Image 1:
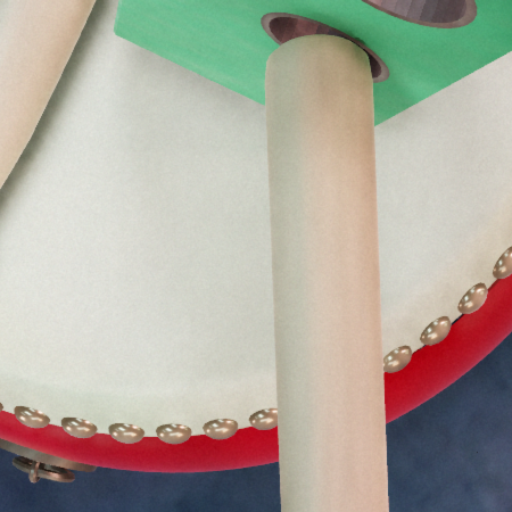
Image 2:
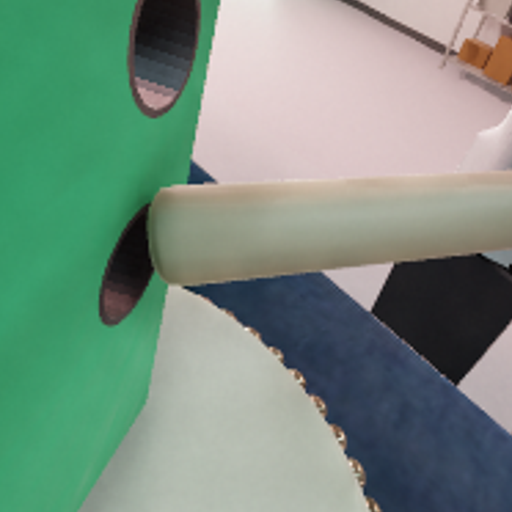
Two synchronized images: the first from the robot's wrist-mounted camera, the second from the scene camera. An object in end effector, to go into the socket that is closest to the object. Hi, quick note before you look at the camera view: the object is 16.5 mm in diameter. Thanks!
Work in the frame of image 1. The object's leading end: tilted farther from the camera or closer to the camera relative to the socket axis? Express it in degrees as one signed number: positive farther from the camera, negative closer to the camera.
+13
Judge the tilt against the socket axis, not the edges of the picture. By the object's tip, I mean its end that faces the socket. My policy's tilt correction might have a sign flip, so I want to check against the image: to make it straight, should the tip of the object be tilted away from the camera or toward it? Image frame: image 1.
The tip should be tilted toward the camera.
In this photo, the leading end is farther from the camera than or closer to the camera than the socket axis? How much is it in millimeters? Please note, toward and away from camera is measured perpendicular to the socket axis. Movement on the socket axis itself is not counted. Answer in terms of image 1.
Closer, 7.0 mm
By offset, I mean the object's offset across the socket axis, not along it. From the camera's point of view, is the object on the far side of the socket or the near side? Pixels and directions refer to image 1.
The near side
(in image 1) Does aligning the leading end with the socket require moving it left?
No
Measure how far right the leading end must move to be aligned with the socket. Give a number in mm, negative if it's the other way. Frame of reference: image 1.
+1.0
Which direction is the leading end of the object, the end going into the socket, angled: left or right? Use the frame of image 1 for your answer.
left
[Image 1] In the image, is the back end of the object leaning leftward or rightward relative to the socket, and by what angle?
Rightward, 21°
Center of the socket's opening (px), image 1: (325, 49)
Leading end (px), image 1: (317, 52)
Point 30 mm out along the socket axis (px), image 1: (262, 232)
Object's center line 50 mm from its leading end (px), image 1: (330, 378)
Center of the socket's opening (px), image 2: (136, 262)
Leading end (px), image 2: (153, 238)
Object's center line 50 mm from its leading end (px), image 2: (431, 216)
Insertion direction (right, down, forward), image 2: [-0.95, -0.30, -0.10]
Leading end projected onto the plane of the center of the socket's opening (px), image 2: (135, 232)
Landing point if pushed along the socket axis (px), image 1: (324, 32)
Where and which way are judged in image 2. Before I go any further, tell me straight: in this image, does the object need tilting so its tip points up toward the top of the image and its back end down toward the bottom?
Yes
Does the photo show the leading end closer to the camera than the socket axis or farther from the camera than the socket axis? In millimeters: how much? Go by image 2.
Closer, 5.4 mm
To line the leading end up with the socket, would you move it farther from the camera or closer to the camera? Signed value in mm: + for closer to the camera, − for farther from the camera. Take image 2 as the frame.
-5.4
